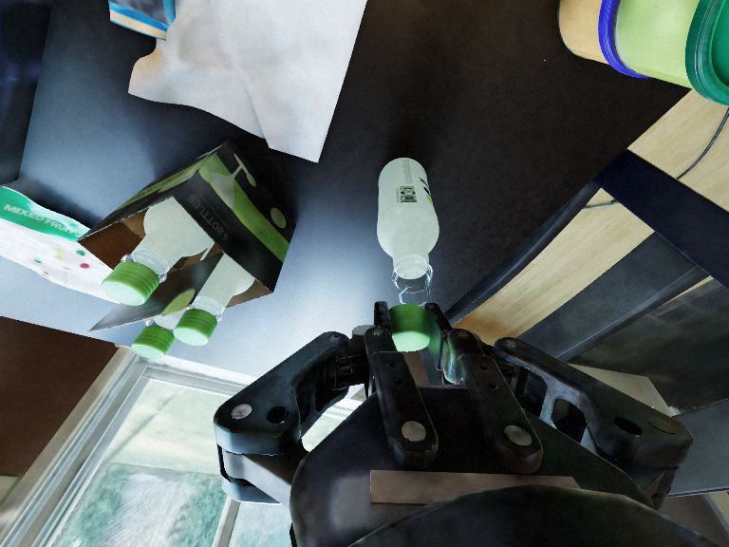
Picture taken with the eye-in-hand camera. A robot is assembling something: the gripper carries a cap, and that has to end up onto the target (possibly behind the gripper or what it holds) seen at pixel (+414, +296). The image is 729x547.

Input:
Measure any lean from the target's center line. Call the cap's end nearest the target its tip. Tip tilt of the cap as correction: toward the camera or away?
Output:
As correction, the tip should be tilted 6° away from the camera.
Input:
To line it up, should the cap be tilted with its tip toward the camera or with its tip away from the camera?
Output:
Tilt it 6° with its tip away from the camera.
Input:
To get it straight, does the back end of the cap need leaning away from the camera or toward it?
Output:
Toward the camera
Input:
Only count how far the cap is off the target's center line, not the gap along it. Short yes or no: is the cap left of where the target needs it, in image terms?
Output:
Yes
